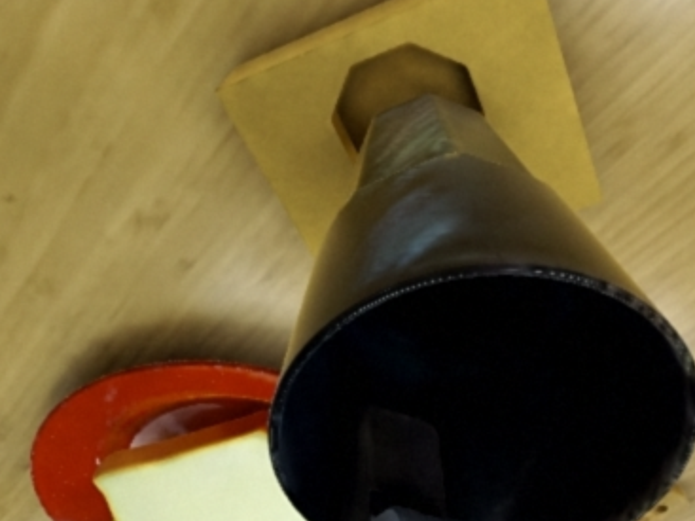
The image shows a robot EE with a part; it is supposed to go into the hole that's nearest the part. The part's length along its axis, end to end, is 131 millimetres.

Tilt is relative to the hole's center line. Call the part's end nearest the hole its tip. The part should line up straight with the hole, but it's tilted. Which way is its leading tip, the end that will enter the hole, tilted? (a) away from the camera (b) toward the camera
a
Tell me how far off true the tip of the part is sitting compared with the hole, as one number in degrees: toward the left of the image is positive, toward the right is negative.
4°
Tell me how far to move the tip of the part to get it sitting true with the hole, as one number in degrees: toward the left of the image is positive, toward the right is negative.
-4°
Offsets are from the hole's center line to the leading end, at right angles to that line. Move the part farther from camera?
No
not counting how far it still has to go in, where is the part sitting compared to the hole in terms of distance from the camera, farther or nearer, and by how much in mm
farther, 14.2 mm
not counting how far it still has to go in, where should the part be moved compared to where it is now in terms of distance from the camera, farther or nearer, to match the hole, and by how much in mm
nearer, 14.2 mm
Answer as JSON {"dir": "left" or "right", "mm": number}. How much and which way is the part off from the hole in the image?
{"dir": "right", "mm": 6.9}
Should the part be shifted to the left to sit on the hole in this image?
Yes
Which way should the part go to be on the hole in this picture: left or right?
left
